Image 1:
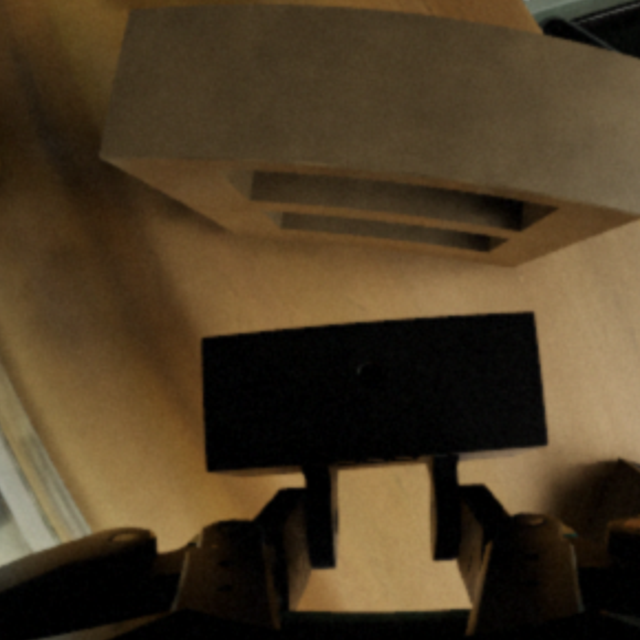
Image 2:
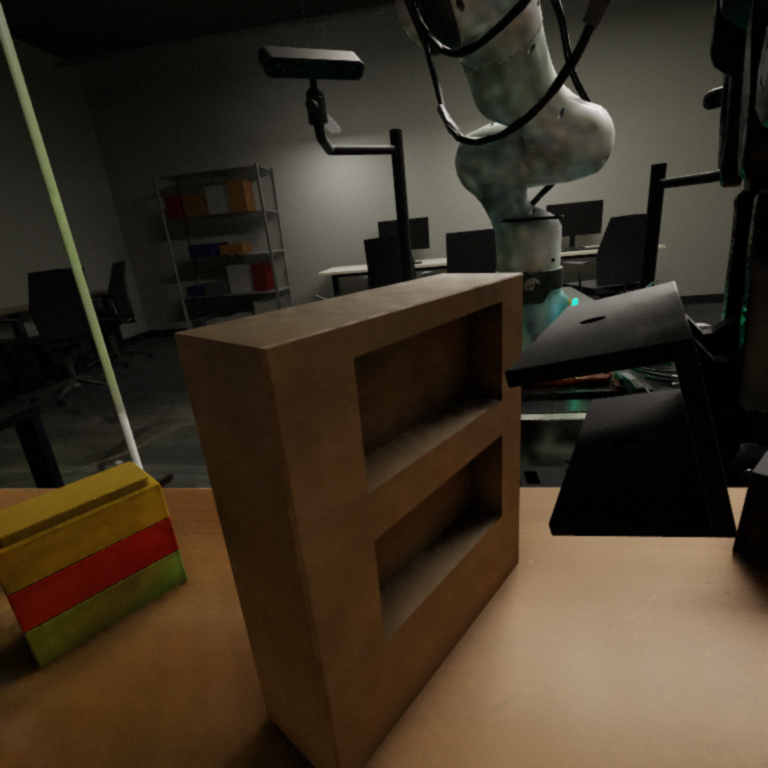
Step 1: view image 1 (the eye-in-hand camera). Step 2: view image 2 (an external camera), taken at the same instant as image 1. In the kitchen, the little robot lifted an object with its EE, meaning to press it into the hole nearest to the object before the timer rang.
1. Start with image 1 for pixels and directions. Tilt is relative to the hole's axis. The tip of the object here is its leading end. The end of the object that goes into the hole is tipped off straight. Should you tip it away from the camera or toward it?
toward

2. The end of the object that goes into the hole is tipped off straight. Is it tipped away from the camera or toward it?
away

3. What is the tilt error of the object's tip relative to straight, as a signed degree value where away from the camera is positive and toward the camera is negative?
+17°

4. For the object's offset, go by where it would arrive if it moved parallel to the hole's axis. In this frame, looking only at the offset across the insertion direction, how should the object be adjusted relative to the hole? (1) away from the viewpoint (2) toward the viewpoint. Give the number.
1

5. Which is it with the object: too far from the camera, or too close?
Too close to the camera, 2.8 mm.

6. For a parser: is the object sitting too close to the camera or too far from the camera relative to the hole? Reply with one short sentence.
It is too close to the camera.

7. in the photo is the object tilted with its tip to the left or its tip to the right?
left
